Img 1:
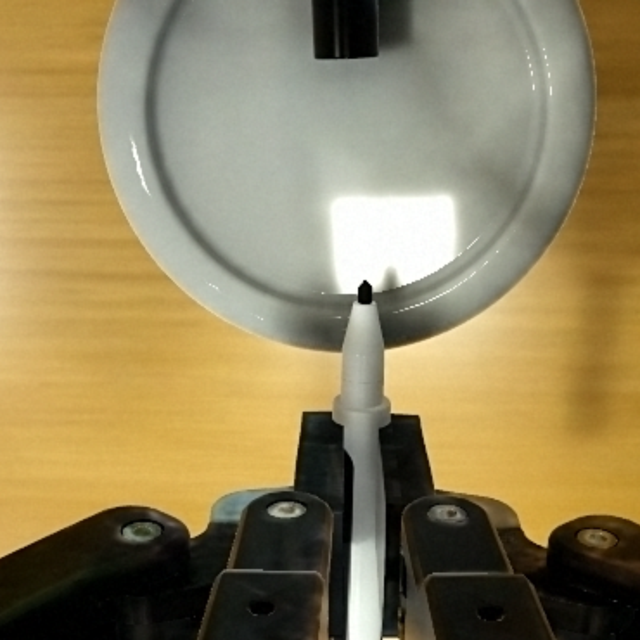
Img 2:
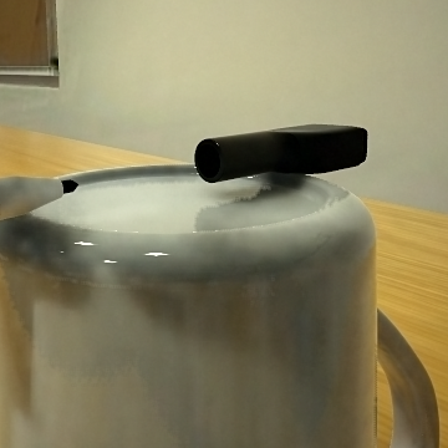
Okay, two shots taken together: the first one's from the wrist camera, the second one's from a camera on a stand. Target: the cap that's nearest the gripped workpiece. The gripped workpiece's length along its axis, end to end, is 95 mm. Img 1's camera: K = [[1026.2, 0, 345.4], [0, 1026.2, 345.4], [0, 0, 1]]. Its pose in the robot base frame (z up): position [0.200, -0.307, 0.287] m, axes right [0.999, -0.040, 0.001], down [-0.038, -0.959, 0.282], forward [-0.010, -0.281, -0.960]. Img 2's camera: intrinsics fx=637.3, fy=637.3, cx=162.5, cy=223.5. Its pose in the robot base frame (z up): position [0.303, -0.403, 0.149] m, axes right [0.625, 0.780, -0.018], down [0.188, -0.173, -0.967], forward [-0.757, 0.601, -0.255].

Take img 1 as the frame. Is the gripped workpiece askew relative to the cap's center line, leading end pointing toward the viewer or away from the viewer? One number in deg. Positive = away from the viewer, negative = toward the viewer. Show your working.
Leading end at (365, 278)
50 mm back along its center line: (357, 553)
If it were straight, that would be at (375, 557)
The difference has a component of 4.1 px away from the viewer
At about 2.77 px/mm, that's 4.1 / 2.77 = 1.5 mm
Its rear end leans asin(1.5 / 50) = 2° that way, so its leading end points toward the viewer
Final answer: -2

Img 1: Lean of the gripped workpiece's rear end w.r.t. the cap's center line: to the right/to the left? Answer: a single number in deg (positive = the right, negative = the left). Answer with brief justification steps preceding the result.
Leading end at (365, 278)
50 mm back along its center line: (357, 553)
If it were straight, that would be at (375, 557)
The difference has a component of 17.8 px to the left
At about 5.7 px/mm, that's 17.8 / 5.7 = 3.1 mm
Its rear end leans asin(3.1 / 50) = 4° that way, so its leading end points to the right
Final answer: -4
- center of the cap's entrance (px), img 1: (346, 58)
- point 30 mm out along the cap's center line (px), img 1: (353, 253)
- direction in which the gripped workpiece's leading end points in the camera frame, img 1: [0.02, -0.95, -0.32]
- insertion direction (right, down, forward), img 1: [-0.04, -0.96, -0.29]
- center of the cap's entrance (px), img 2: (208, 161)
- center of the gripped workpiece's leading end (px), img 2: (78, 184)
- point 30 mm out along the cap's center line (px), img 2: (92, 180)
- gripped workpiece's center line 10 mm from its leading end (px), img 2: (28, 193)
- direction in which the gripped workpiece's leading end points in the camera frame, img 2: [0.82, -0.20, 0.54]
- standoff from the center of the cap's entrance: 34.1 mm
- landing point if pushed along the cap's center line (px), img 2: (213, 161)
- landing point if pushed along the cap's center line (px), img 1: (357, 57)

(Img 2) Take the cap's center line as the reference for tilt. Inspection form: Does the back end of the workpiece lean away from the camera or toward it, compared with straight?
The back end leans 4° away from the camera.
